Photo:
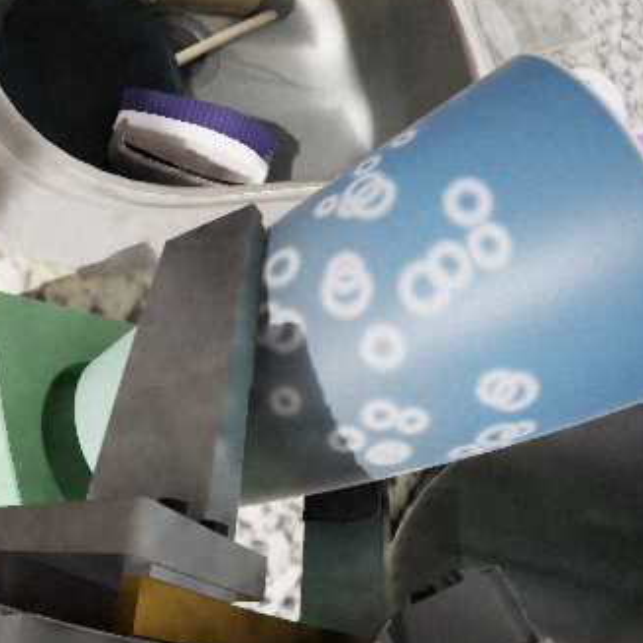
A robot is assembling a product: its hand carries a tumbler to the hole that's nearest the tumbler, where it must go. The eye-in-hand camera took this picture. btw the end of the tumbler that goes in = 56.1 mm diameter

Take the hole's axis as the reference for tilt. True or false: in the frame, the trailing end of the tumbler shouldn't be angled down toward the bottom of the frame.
False
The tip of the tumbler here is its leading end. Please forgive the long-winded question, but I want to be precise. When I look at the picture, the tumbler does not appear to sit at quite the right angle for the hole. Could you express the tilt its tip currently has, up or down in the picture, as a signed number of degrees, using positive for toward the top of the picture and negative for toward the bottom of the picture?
-2°
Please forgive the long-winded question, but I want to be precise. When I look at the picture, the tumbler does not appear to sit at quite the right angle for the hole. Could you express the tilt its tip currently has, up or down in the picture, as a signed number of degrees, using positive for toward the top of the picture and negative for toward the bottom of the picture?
-2°
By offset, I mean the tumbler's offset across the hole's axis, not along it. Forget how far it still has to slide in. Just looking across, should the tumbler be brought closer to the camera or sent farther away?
closer
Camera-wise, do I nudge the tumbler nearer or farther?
nearer
